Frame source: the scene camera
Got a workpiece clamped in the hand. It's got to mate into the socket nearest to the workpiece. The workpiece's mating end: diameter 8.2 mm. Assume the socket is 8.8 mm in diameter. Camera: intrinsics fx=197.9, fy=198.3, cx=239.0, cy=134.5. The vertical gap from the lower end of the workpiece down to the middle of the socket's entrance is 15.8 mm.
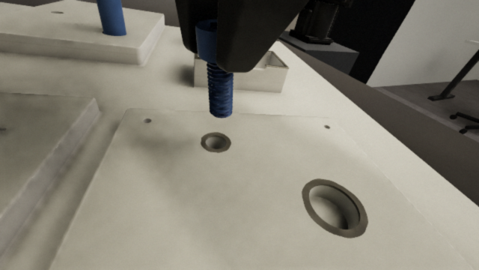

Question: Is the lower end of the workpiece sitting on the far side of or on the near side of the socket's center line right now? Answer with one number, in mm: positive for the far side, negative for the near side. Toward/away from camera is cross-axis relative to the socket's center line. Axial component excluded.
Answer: -1.6

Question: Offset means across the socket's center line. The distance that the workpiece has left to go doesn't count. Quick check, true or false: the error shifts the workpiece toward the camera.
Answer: True

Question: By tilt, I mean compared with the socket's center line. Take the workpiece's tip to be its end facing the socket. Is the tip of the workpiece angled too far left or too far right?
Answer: Too far right

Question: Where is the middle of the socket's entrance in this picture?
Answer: (216, 141)

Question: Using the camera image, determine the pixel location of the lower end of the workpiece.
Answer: (221, 111)

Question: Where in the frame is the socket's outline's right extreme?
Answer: (226, 143)

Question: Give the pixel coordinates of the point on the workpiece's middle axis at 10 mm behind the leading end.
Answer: (220, 86)

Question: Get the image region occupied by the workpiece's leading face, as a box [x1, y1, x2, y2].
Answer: [209, 105, 232, 118]

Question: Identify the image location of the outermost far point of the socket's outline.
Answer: (216, 135)

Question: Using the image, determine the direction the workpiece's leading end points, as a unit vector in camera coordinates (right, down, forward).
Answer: [-0.05, 0.73, 0.68]

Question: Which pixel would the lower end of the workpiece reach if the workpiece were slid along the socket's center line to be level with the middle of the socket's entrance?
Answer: (217, 144)

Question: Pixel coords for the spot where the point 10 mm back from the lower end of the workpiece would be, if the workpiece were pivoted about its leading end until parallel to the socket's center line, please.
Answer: (224, 86)

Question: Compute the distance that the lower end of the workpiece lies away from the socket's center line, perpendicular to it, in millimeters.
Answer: 1.7
